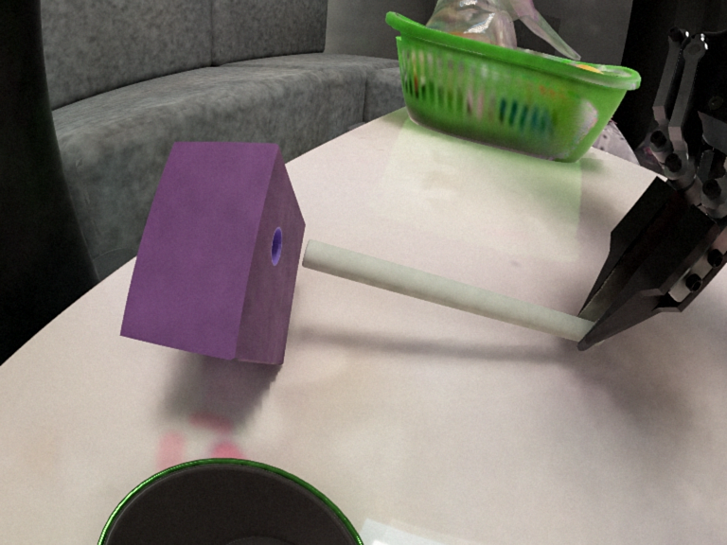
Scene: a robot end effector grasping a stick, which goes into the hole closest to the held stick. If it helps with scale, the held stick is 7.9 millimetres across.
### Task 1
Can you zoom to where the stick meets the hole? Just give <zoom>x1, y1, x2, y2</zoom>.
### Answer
<zoom>220, 190, 380, 350</zoom>
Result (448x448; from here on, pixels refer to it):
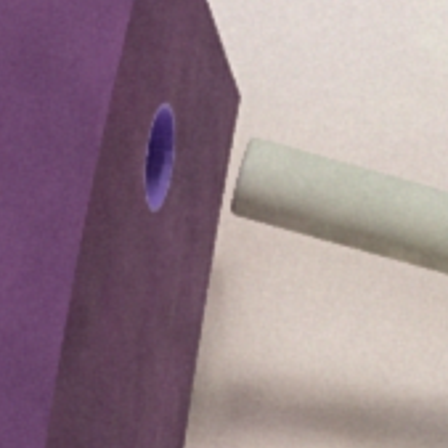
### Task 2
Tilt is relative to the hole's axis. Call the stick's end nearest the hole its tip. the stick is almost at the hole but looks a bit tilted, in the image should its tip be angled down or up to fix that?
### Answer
its tip should be angled down.
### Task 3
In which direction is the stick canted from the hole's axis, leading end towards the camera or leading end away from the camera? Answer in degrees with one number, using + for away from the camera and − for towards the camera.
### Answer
-7
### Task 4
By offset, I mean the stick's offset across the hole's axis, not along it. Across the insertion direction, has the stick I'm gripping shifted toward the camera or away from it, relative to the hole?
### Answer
It has shifted away from the camera.
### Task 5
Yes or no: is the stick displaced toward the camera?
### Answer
No
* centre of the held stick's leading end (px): x=240, y=174
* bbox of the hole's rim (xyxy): [145, 107, 173, 207]
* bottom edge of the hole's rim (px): x=154, y=207
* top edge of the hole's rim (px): x=166, y=106
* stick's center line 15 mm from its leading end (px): x=387, y=216
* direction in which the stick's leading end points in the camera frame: [-0.96, -0.27, -0.11]
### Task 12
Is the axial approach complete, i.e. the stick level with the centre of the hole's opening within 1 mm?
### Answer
no
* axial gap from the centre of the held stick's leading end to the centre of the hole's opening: 5.1 mm
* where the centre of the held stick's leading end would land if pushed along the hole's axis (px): x=189, y=169
